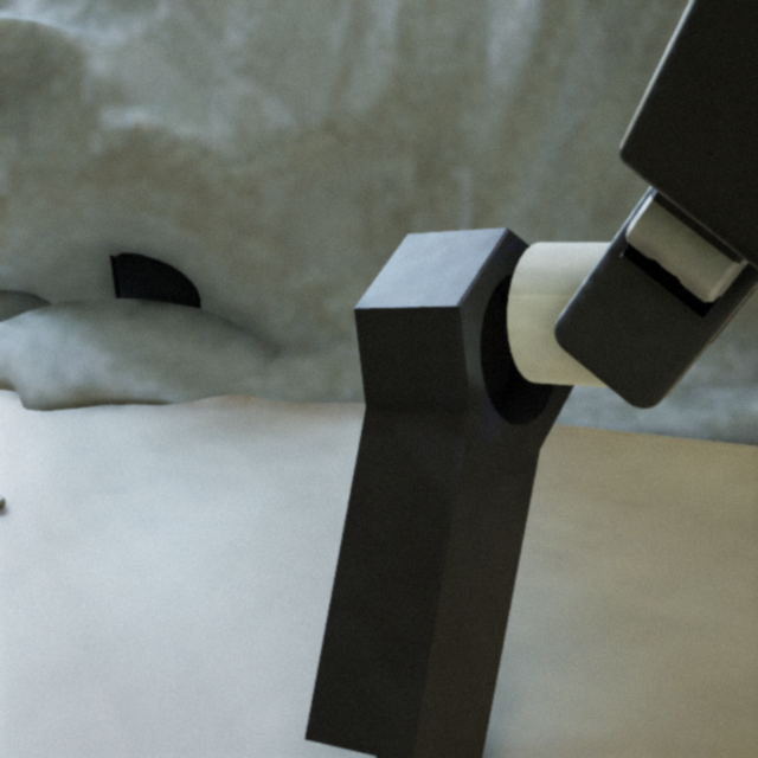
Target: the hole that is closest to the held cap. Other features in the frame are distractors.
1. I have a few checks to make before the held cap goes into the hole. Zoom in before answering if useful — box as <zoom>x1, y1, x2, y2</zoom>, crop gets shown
<zoom>280, 140, 740, 600</zoom>
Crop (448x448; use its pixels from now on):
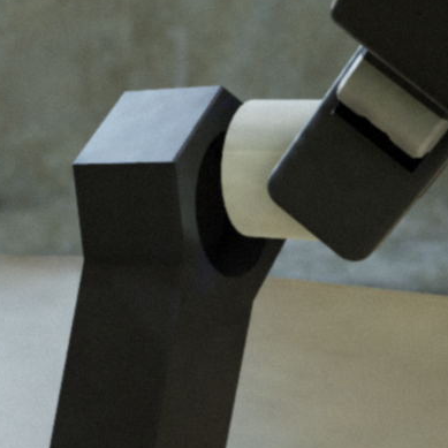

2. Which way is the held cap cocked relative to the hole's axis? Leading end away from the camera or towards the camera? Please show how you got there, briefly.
If it were straight, the held cap would be seen about 60° from end-on
It's seen about 64° from end-on
Its rear end leans 64 - 60 = 4° away from the camera, so its leading end points towards the camera
=> Towards

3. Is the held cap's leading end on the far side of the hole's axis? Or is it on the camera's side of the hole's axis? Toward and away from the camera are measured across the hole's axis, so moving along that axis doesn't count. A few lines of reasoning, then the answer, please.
Leading end at [252, 168], hole at [235, 203]
Gap along the axis ≈ 7.5 mm
Pushed straight in, it lands at [218, 168]
Its miss has a component of 16.1 px towards the camera
Scale that way ≈ 2.62 px/mm
Offset = 16.1 / 2.62 = 6.1 mm
=> Camera's side

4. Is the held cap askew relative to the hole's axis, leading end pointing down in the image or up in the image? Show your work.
Leading end at [252, 168]
10 mm back along its center line: [301, 169]
If it were straight, that would be at [299, 167]
The difference has a component of 2.5 px down in the image
At about 5.38 px/mm, that's 2.5 / 5.38 = 0.5 mm
Its rear end leans asin(0.5 / 10) = 3° that way, so its leading end points up in the image
=> Up
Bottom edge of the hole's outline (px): [235, 278]
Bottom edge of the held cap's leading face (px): [250, 236]
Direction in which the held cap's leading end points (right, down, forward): [-0.84, -0.06, 0.54]
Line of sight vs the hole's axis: 60°
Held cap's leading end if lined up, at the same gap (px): [268, 203]
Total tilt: 5°
